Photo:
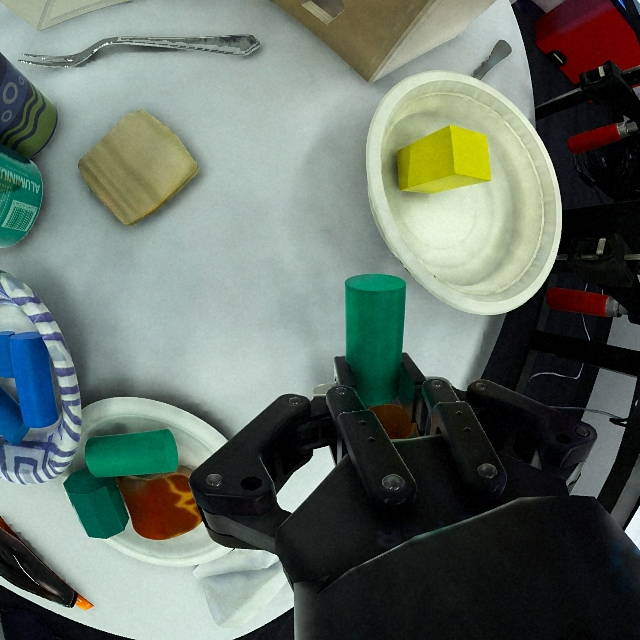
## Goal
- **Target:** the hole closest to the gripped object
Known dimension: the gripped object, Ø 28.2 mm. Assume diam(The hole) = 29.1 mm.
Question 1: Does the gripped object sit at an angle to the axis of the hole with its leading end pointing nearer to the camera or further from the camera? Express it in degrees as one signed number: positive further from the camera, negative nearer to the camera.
-1
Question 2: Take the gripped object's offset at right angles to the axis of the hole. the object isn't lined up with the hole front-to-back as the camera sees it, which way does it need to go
forward, toward the camera
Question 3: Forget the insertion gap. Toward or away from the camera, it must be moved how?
Toward the camera
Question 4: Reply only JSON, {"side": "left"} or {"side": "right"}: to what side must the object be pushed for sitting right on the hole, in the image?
{"side": "right"}
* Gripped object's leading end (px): (372, 390)
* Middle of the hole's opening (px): (387, 421)
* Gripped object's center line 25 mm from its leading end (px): (373, 348)
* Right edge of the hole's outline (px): (414, 423)
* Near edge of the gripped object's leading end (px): (370, 406)
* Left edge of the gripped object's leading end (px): (345, 388)
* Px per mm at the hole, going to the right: 1.8
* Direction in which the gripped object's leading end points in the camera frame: [0.04, 0.92, 0.39]
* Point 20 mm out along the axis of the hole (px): (391, 392)
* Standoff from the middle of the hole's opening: 15.3 mm
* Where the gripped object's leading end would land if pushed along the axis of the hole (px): (370, 412)
